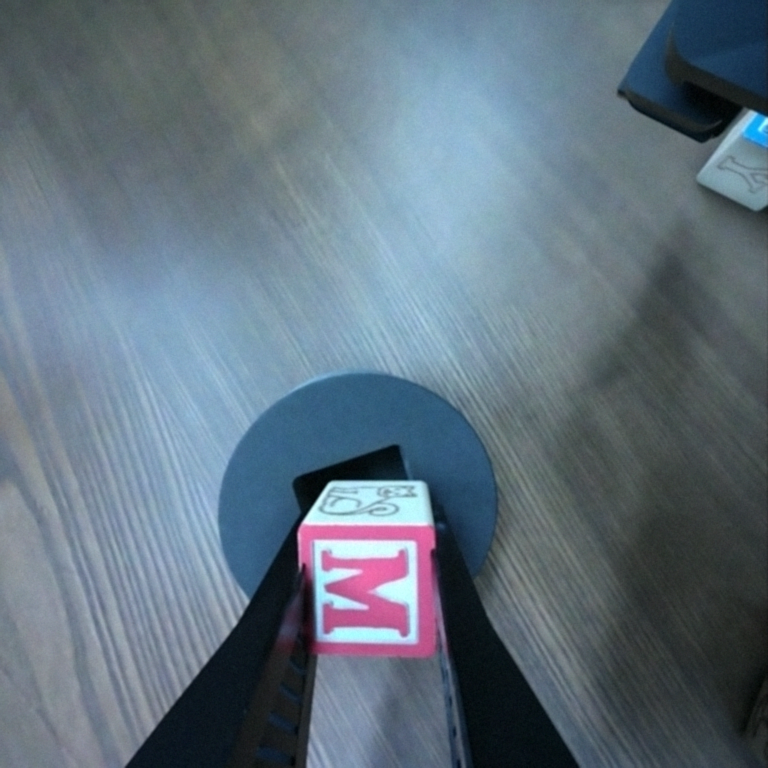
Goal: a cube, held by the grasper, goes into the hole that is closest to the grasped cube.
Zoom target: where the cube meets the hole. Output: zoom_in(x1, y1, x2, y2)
zoom_in(210, 390, 510, 690)
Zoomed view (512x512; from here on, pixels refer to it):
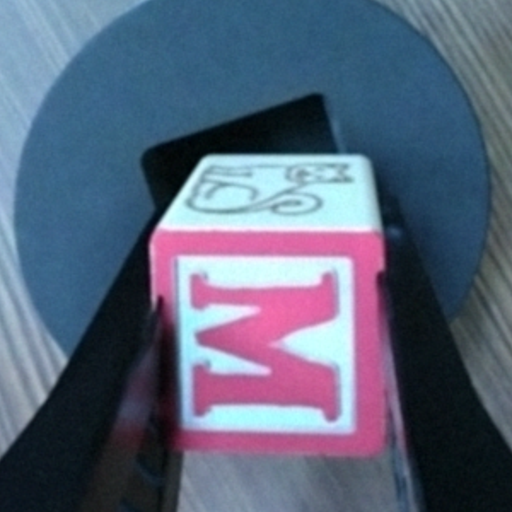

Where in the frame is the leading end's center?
x=286, y=239

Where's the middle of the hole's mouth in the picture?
x=262, y=211

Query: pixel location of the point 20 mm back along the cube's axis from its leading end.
x=275, y=300

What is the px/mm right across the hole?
5.6

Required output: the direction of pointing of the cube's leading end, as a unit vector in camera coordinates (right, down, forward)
[0.06, -0.05, 1.00]

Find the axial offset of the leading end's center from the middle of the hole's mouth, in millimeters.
5.0

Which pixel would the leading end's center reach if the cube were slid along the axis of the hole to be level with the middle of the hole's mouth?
x=284, y=226

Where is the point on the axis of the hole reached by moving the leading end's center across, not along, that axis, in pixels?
x=263, y=223

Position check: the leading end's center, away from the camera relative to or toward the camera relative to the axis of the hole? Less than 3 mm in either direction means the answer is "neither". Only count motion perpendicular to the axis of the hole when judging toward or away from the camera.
Away

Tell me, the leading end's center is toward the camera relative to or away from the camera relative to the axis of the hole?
Away

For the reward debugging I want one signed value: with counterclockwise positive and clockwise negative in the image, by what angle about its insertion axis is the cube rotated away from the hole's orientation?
-16°

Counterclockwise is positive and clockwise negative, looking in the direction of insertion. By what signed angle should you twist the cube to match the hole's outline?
+16°

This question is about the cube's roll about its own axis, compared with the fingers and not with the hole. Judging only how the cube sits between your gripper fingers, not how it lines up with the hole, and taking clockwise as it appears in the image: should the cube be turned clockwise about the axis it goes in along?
No

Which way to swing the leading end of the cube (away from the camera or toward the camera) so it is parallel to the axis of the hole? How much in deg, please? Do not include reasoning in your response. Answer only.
3° toward

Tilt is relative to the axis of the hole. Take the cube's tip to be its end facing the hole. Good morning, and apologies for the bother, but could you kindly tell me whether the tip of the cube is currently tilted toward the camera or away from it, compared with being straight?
Away
